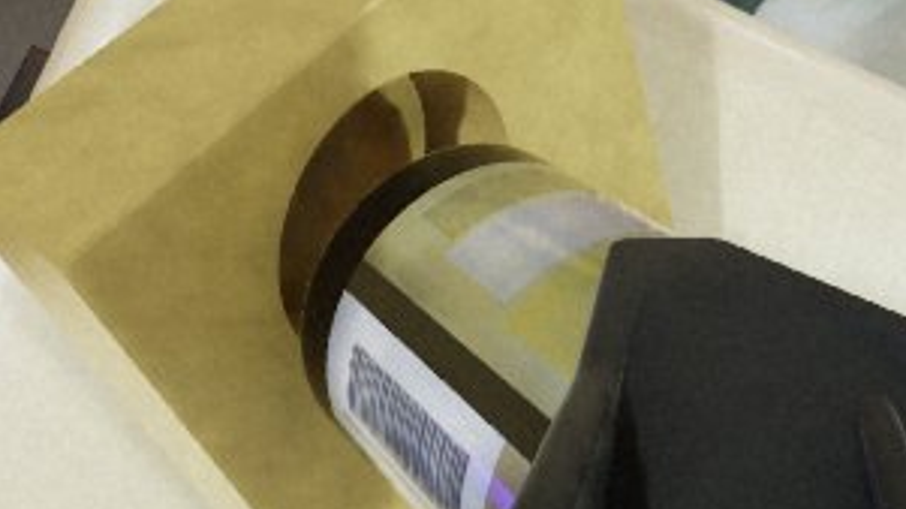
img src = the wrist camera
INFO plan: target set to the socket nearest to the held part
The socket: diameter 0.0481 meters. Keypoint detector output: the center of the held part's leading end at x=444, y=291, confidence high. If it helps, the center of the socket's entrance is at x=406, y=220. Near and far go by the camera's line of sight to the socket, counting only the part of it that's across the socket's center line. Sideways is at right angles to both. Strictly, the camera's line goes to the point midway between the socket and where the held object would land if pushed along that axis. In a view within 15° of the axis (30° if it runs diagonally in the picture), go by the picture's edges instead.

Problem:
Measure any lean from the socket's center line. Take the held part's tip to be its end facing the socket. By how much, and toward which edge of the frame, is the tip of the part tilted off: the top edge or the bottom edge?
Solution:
7° toward the top edge

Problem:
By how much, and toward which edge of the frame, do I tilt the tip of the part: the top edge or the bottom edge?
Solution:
7° toward the bottom edge

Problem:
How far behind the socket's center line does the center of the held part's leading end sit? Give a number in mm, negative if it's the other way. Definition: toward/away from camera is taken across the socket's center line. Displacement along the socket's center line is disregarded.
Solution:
-1.5

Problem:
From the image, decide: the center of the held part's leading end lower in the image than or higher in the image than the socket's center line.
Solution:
lower

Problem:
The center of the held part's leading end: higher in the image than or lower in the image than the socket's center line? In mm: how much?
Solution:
lower, 6.7 mm

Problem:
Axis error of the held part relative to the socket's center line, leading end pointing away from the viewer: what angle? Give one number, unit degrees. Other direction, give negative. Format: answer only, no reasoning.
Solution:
13

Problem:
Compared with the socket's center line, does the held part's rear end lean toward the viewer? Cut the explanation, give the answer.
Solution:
yes

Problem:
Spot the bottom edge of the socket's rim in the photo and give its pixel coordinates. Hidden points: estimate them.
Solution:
x=332, y=362

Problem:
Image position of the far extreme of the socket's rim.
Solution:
x=486, y=264

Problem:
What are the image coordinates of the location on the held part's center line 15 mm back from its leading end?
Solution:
x=501, y=337

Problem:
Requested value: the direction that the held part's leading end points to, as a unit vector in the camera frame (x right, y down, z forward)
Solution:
[-0.57, -0.31, 0.76]

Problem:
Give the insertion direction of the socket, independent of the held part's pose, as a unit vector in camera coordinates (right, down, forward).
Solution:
[-0.75, -0.29, 0.59]

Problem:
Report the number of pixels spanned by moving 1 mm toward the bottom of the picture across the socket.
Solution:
6.5

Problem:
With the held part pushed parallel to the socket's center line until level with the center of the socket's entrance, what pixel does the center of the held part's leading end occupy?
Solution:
x=380, y=257

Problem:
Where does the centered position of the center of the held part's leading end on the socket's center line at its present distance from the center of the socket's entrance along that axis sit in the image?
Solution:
x=470, y=252
